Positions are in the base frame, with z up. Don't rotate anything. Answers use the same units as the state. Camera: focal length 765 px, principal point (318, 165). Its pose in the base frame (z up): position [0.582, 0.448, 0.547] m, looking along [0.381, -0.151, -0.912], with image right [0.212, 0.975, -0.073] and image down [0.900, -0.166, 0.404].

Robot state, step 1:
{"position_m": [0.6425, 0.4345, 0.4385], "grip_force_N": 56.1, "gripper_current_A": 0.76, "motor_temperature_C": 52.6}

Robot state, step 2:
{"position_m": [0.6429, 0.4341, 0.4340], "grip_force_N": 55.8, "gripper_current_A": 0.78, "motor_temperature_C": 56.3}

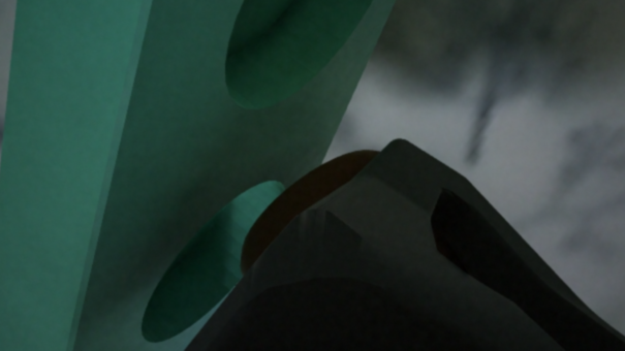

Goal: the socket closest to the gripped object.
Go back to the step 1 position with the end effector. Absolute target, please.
[0.6425, 0.4345, 0.4385]
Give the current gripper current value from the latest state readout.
0.78 A
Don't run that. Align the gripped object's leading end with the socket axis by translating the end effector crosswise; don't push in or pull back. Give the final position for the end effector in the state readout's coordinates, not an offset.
[0.6505, 0.4222, 0.4425]
